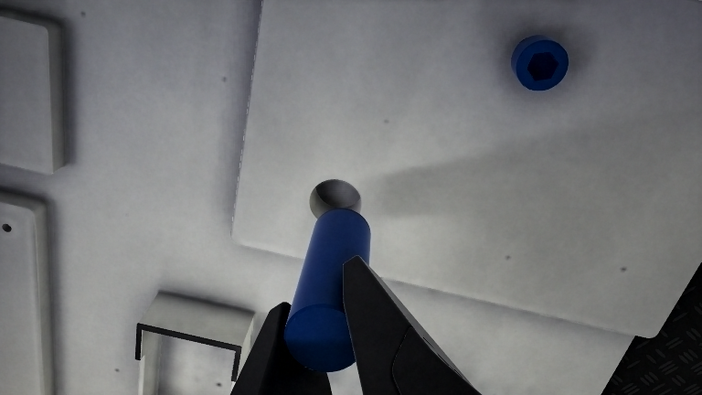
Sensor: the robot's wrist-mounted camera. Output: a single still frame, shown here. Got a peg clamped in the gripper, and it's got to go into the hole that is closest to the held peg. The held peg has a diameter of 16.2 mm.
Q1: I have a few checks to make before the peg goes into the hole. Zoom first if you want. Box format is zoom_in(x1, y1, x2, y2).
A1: zoom_in(150, 55, 490, 395)
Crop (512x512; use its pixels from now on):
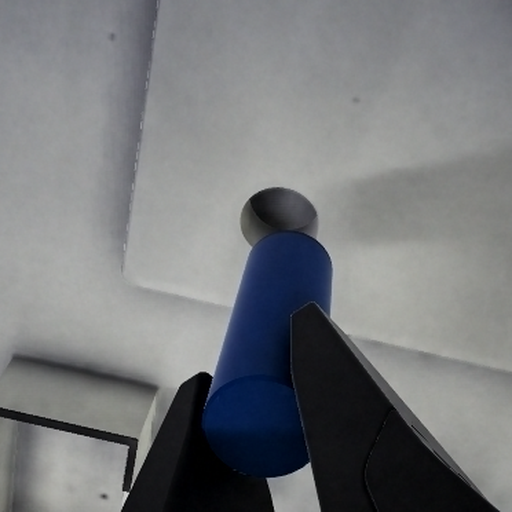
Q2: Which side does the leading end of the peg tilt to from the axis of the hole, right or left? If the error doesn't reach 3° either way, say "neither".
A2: neither
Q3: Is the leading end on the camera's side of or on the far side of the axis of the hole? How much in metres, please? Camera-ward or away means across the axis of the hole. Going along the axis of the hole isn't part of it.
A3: 0.003 m to the camera's side
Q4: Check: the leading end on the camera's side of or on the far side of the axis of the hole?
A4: camera's side
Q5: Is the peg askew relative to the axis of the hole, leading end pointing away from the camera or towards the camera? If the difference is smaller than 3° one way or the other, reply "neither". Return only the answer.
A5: away
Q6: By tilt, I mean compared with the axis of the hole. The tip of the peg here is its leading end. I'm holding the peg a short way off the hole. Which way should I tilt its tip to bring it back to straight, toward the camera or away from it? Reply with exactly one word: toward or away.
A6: toward
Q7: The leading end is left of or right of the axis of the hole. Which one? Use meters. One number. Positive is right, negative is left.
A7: 0.004
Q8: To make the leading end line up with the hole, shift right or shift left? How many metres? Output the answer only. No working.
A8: 0.004 m left
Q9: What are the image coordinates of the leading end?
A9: (289, 269)
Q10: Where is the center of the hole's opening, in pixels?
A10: (279, 223)
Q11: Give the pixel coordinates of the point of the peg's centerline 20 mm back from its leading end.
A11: (280, 321)
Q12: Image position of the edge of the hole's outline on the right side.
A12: (317, 232)
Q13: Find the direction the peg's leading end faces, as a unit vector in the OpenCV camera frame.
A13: [0.06, -0.37, 0.93]
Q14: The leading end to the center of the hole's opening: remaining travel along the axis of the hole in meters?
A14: 0.024 m
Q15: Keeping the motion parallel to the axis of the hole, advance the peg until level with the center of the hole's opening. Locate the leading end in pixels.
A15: (300, 214)
